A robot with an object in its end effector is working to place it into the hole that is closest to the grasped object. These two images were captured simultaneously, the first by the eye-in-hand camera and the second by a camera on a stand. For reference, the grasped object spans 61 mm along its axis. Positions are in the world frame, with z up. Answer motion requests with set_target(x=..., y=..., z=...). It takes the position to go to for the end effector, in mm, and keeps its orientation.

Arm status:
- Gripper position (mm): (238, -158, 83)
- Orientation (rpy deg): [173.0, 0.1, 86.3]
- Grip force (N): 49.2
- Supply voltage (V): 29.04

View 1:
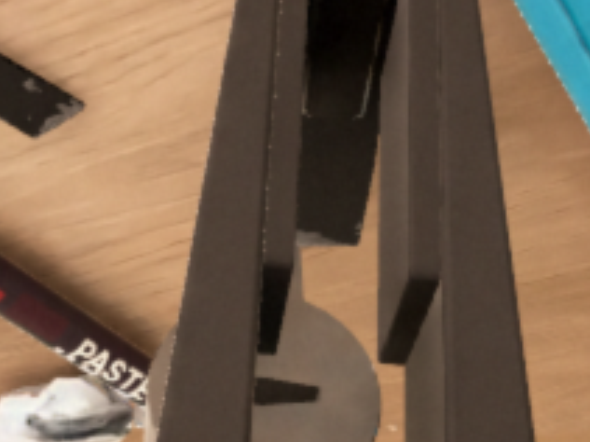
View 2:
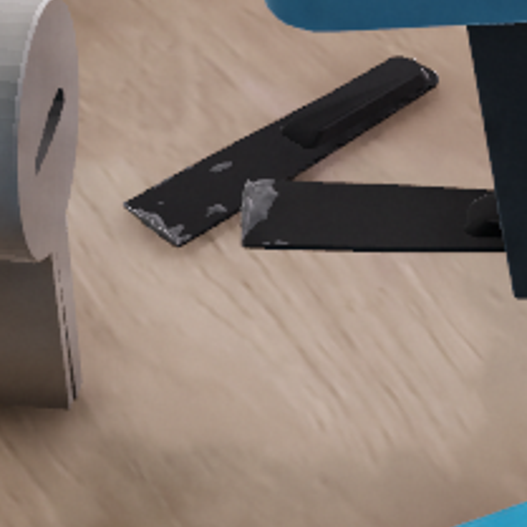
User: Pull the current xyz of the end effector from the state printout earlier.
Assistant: (238, -158, 83)
